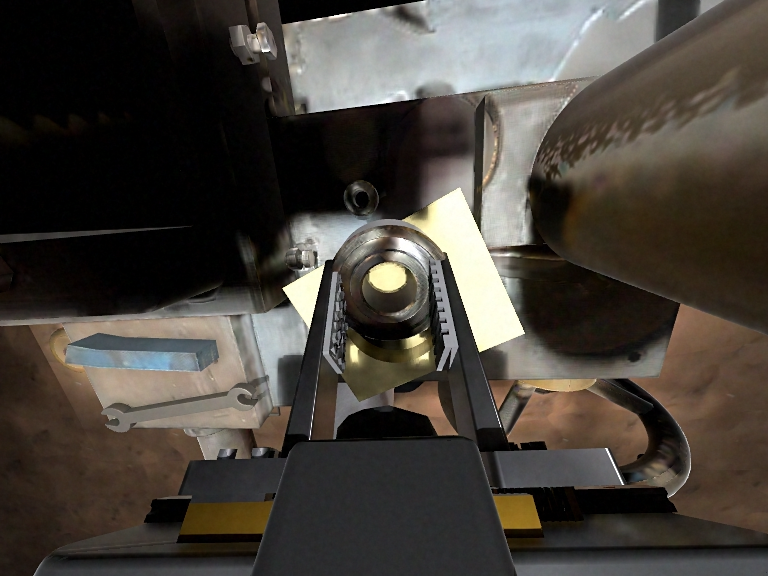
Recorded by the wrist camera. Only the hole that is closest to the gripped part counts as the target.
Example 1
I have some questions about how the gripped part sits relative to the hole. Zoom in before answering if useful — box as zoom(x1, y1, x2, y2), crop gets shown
zoom(250, 130, 590, 470)
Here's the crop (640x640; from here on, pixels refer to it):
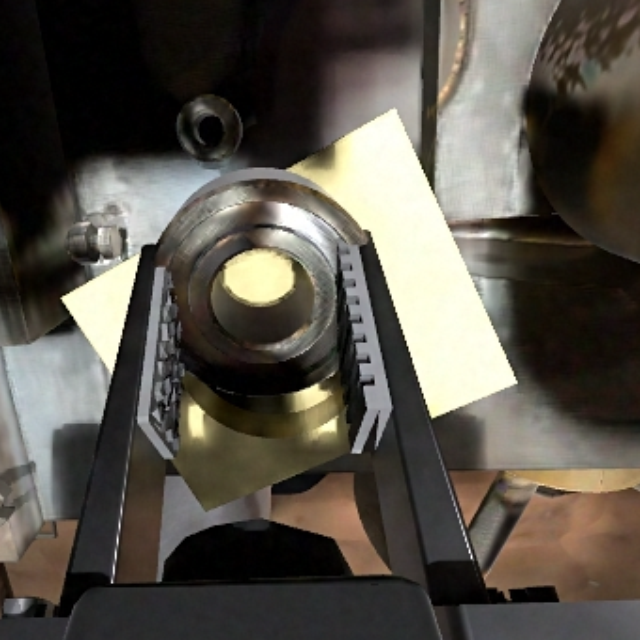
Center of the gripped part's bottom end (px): (260, 267)
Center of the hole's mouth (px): (269, 353)
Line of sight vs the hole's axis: 24 degrees
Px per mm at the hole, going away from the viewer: 3.3
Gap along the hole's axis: 3.3 mm
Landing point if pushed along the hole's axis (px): (261, 264)
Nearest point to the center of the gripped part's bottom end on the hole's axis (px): (269, 358)
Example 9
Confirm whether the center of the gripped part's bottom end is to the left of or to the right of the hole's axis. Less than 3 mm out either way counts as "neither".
Left
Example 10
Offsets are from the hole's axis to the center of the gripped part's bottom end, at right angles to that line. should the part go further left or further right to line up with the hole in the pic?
further right
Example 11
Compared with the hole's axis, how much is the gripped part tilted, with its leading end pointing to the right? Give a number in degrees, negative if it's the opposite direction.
-5
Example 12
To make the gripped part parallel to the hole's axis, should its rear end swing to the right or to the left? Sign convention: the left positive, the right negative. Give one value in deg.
+5
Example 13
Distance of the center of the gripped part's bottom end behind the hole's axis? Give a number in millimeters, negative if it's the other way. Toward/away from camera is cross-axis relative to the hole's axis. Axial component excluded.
-24.7
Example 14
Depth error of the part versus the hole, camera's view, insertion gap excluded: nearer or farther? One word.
nearer
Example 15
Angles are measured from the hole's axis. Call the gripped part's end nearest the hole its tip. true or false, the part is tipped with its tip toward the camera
true
